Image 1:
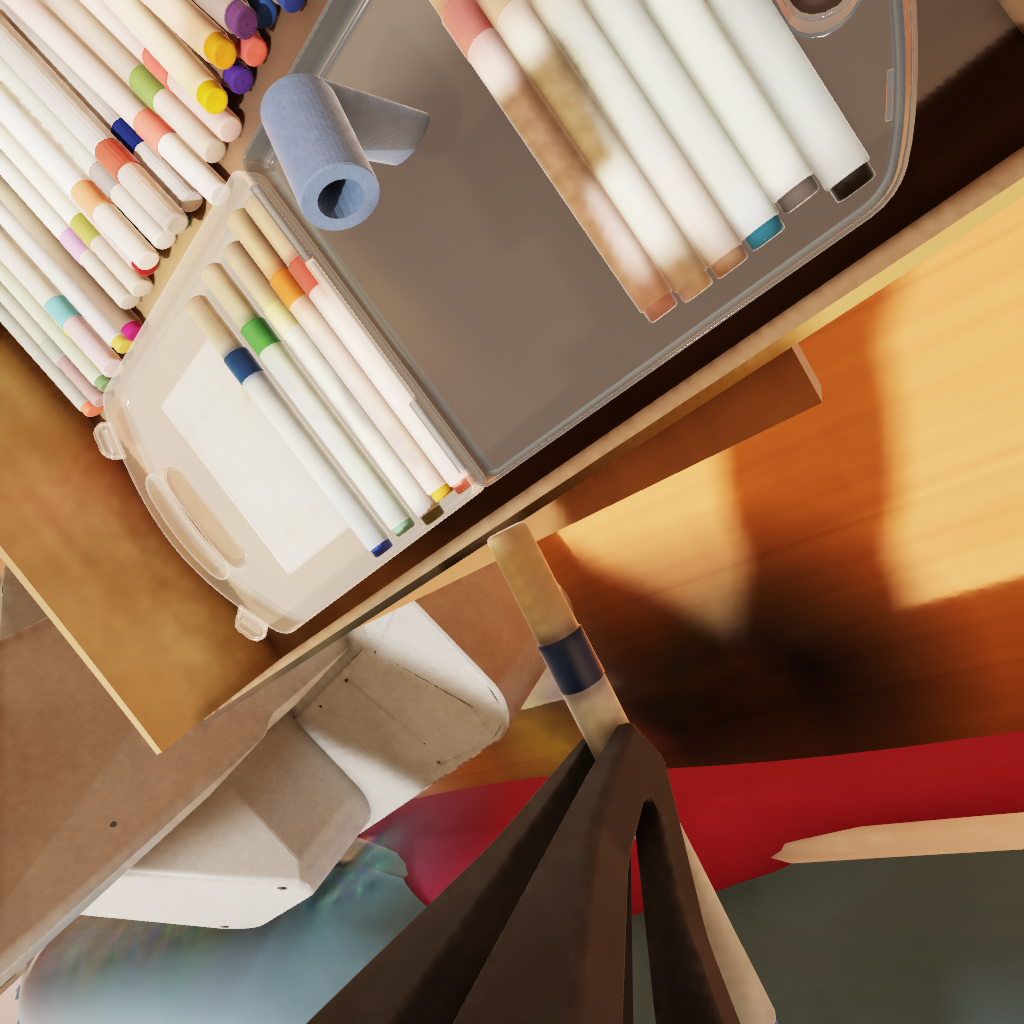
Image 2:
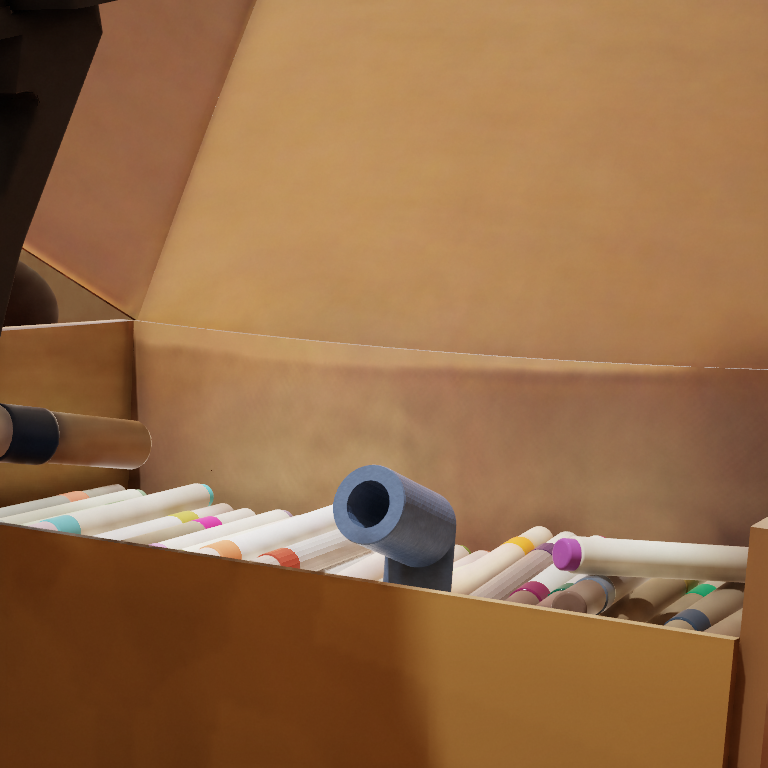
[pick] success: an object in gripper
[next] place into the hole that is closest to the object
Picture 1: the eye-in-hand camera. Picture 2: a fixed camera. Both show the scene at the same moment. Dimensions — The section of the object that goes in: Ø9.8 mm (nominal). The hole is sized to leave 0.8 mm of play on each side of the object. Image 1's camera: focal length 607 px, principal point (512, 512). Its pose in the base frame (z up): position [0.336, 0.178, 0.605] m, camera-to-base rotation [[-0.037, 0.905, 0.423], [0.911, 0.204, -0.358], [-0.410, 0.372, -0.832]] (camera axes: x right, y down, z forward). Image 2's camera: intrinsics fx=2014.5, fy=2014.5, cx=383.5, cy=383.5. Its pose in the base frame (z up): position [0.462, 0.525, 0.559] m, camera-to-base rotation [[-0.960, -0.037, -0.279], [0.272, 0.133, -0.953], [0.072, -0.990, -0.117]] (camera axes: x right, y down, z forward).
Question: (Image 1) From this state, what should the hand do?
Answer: Tilt the object's back end 13.0° nearer to the camera, pivoting on its leading end. Move the object 0.2 cm to the left and 0.9 cm nearer to the camera. Then push it straight in.
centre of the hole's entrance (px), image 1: (341, 199)
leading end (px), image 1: (505, 529)
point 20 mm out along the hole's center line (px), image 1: (372, 266)
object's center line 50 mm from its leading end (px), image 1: (606, 730)
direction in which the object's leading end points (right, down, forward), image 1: [-0.45, -0.89, -0.01]
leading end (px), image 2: (135, 445)
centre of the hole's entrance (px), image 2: (368, 504)
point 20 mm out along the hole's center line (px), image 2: (326, 484)
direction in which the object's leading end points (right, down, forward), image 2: [0.59, 0.09, 0.80]
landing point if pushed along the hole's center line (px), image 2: (345, 535)
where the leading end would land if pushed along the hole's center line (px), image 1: (360, 222)
